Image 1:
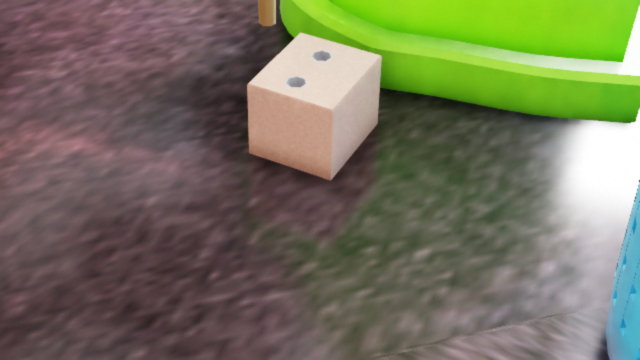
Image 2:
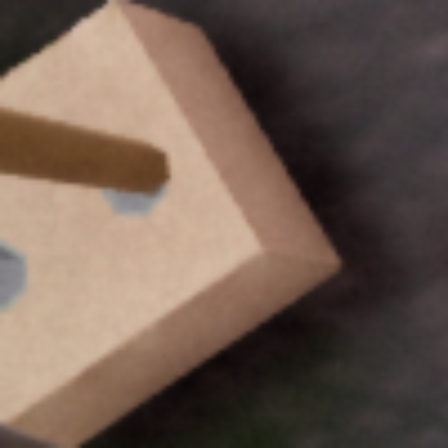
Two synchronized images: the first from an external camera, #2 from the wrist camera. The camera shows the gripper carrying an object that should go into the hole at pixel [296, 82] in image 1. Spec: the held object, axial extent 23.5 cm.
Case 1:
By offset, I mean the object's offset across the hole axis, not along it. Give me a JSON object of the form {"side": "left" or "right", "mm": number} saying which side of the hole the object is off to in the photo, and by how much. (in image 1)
{"side": "left", "mm": 7.7}

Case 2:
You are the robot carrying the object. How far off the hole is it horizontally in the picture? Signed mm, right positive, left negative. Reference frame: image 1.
-7.7 mm

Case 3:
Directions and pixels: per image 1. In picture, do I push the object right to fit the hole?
Yes

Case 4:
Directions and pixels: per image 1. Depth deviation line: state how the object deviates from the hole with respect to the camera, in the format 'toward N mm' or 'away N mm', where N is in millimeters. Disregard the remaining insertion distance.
toward 3.3 mm
